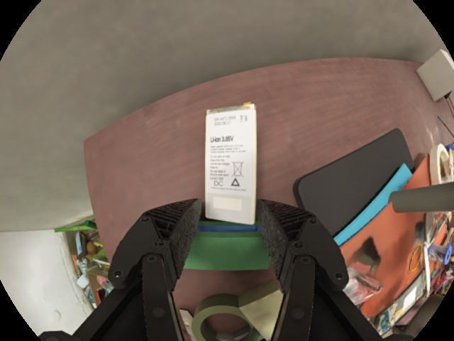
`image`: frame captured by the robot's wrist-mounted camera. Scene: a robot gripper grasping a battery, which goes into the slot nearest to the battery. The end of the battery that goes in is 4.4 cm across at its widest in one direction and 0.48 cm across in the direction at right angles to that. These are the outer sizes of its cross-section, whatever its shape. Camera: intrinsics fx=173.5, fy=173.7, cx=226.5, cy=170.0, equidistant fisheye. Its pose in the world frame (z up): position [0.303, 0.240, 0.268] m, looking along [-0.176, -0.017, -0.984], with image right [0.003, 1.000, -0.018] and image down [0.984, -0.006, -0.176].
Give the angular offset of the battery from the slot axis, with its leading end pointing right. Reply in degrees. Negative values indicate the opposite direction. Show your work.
Leading end at x=228, y=221
50 mm back along its center line: x=229, y=160
If it were straight, that would be at x=228, y=161
The difference has a component of 1.2 px right
At about 1.3 px/mm, that's 1.2 / 1.3 = 0.9 mm
Its rear end leans asin(0.9 / 50) = 1° that way, so its leading end points left
Answer: -1
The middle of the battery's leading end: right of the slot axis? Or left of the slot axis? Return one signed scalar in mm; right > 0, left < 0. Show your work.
Leading end at x=228, y=221, slot at x=228, y=228
Gap along the axis ≈ 7.7 mm
Pushed straight in, it lands at x=228, y=229
Its miss has a component of 0.6 px right
Scale that way ≈ 1.18 px/mm
Offset = 0.6 / 1.18 = 0.5 mm
Answer: 0.5
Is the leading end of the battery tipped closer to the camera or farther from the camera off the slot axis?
Closer
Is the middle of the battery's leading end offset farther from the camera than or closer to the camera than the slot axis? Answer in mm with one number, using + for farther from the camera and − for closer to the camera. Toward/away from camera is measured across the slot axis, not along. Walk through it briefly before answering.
Leading end at x=228, y=221, slot at x=228, y=228
Gap along the axis ≈ 7.7 mm
Pushed straight in, it lands at x=228, y=229
Its miss has a component of 0.2 px closer to the camera
Scale that way ≈ 0.59 px/mm
Offset = 0.2 / 0.59 = 0.3 mm
Answer: -0.3
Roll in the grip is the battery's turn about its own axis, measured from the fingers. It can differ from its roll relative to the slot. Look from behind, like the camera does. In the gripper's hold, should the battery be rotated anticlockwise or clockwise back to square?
It should be rotated anticlockwise by 24 degrees.
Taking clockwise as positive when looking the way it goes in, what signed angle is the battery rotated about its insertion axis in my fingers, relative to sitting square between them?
24°
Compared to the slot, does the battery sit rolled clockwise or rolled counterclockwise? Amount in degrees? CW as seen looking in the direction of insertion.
24° clockwise
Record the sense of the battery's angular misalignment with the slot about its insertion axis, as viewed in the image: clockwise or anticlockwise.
clockwise
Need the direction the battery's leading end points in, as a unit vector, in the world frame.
[0.98, -0.02, -0.21]
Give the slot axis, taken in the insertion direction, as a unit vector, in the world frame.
[0.93, 0.00, -0.37]
